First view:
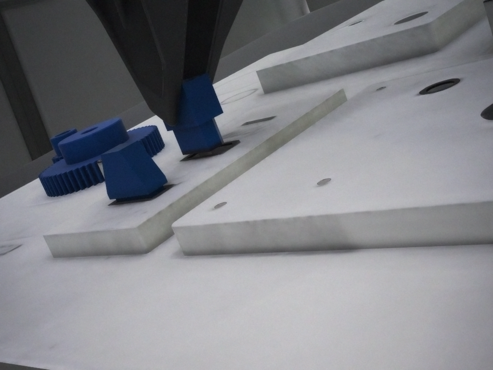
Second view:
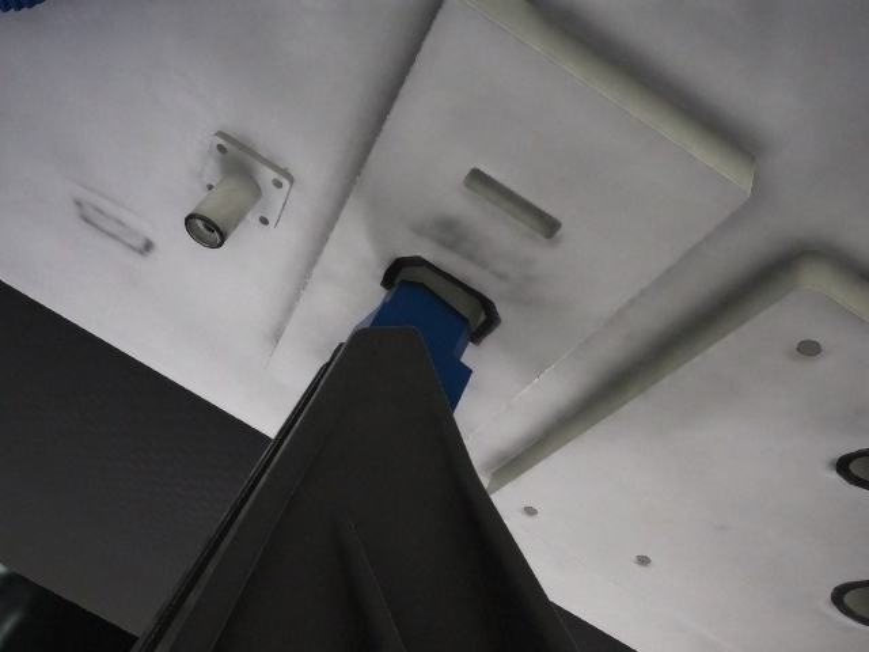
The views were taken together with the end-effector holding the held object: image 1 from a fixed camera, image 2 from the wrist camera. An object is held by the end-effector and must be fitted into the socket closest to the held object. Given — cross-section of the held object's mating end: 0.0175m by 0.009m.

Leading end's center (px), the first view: [205, 148]
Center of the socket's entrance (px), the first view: [211, 150]
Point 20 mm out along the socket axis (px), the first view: [190, 98]
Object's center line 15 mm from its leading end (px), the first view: [189, 109]
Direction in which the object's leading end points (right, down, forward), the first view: [0.36, 0.90, 0.23]
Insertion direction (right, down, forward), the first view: [0.36, 0.90, 0.25]
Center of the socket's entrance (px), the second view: [441, 297]
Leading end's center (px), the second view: [433, 311]
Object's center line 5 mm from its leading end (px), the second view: [423, 329]
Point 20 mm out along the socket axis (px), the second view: [401, 376]
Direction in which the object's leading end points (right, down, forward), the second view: [0.37, -0.69, 0.62]
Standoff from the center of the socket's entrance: 1.8 mm
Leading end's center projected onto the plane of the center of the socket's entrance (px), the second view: [436, 304]
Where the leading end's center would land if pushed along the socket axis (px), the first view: [207, 153]
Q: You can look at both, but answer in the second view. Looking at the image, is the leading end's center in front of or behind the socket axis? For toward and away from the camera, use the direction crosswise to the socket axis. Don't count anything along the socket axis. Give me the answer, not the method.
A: Behind
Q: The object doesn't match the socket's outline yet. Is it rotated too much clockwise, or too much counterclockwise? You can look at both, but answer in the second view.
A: It's rotated too much clockwise.
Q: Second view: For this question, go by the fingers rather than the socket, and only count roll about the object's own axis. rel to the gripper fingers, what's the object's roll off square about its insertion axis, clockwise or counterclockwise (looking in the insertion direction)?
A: clockwise
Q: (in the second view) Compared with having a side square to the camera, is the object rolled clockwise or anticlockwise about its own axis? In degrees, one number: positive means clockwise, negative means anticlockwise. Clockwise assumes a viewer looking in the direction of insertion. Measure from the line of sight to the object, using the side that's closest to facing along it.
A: 16
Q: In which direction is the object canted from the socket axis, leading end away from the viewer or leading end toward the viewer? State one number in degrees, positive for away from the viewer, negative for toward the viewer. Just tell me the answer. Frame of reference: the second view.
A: 1
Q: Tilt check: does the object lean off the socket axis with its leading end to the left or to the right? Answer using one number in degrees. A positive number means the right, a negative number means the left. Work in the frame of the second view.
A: 1
